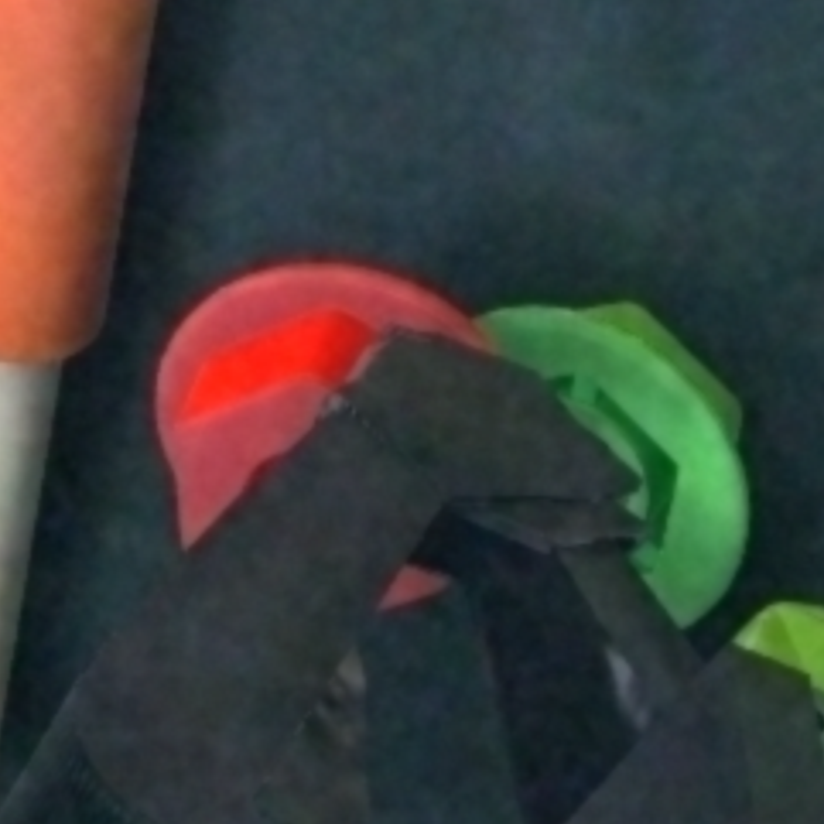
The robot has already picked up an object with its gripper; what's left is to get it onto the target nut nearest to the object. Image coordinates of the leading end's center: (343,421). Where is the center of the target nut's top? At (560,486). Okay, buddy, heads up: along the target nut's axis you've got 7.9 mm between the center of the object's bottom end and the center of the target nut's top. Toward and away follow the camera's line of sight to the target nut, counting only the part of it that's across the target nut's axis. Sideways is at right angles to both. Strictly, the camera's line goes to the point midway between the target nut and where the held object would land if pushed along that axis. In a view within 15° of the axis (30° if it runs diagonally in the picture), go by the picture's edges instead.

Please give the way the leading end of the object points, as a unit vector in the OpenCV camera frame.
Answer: [0.21, -0.50, 0.84]
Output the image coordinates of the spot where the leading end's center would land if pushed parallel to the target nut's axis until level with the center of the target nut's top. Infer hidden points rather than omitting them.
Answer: (383,384)
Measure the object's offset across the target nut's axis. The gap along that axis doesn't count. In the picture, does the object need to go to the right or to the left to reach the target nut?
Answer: It needs to go to the right.
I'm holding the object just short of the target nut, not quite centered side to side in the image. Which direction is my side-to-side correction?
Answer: Rightward.
